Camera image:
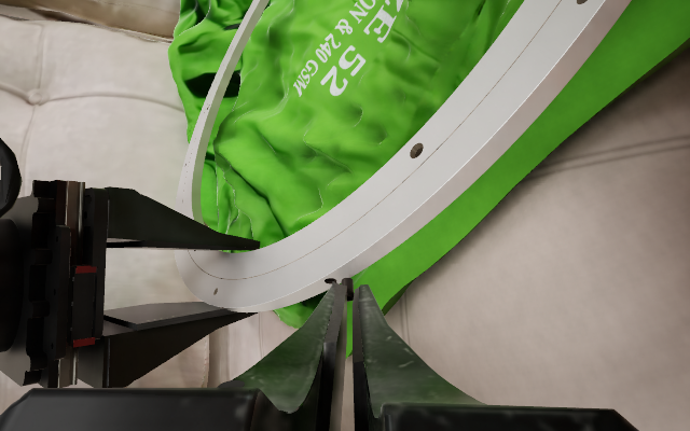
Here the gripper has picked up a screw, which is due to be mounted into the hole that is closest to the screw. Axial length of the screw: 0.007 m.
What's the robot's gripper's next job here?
Tilt the screw's rear end 6° away from the camera, pivoting on its leading end. Move the screw 5.8 mm left and 3.6 mm away from the camera. Then guide it straight in.
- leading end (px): (347,280)
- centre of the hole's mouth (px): (330,281)
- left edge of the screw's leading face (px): (341,281)
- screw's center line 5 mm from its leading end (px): (347,293)
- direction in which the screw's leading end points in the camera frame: [-0.02, -0.75, 0.67]
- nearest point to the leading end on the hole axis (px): (330,285)
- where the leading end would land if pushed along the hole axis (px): (347,276)
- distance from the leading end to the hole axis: 6.8 mm
